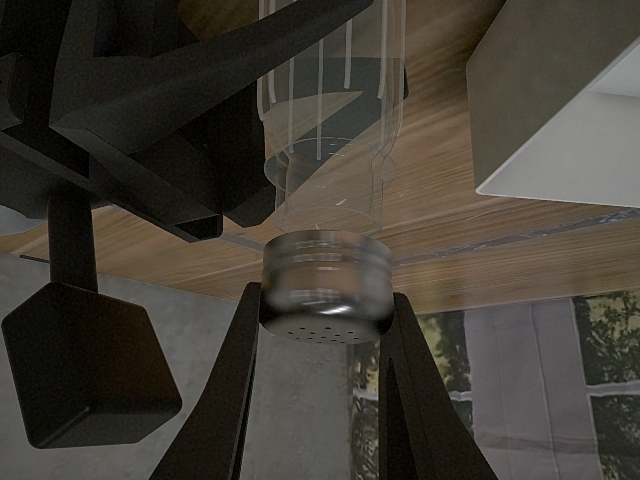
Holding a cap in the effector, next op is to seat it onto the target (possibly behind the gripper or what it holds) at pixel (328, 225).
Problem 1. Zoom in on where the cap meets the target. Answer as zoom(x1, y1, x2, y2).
zoom(220, 80, 440, 300)
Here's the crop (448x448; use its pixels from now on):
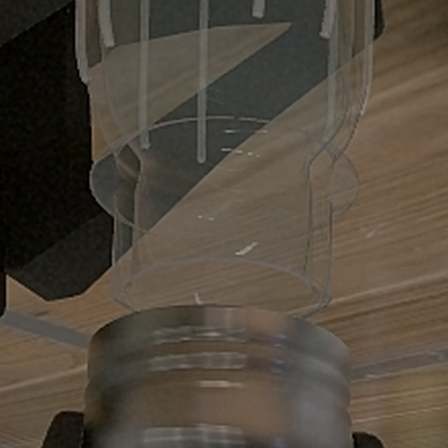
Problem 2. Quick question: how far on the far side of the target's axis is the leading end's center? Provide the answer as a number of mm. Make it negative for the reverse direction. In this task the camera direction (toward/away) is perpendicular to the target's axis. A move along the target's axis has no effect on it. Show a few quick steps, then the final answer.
Leading end at (219, 358), target at (221, 296)
Gap along the axis ≈ 10.4 mm
Pushed straight on, it lands at (221, 281)
Its miss has a component of 14.5 px towards the camera
Scale that way ≈ 2.64 px/mm
Offset = 14.5 / 2.64 = 5.5 mm
=> -5.5
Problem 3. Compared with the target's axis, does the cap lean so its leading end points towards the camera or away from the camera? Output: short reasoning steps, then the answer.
Leading end at (219, 358)
10 mm back along its center line: (215, 433)
If it were straight, that would be at (217, 435)
The difference has a component of 1.5 px towards the camera
At about 1.76 px/mm, that's 1.5 / 1.76 = 0.9 mm
Its tail end leans asin(0.9 / 10) = 5° that way, so its leading end points away from the camera
=> away
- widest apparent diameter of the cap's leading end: 264 px
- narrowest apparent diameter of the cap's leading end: 96 px
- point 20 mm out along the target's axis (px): (217, 441)
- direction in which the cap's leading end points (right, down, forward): [0.06, -0.92, 0.39]
